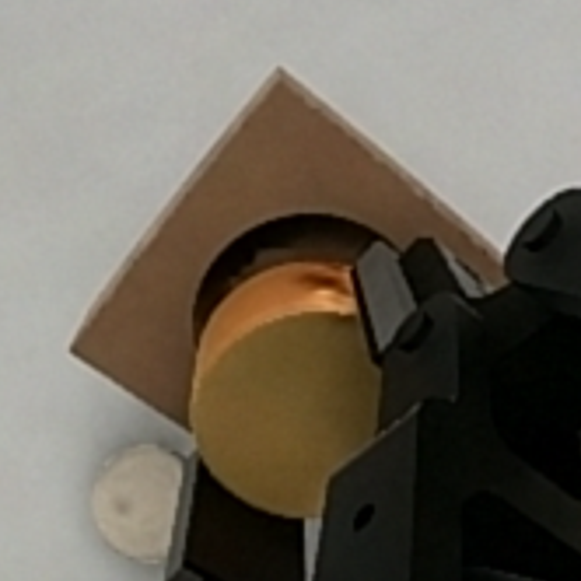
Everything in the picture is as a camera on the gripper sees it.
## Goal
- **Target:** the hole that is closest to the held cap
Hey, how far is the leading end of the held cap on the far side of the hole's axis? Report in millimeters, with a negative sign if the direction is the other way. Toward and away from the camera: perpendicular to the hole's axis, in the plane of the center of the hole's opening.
7.3
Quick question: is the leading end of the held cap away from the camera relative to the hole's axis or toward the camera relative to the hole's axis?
away
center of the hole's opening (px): x=309, y=326
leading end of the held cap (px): x=311, y=369
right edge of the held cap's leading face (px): x=424, y=355
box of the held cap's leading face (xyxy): [197, 260, 424, 464]
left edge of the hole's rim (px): x=193, y=340
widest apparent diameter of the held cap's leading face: 227 px
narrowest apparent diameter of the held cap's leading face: 202 px
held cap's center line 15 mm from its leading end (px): x=316, y=411
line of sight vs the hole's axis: 24 deg
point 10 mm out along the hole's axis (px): x=312, y=351
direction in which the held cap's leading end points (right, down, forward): [-0.09, -0.44, 0.89]
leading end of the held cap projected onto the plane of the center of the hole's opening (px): x=311, y=363
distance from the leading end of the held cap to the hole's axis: 7.3 mm
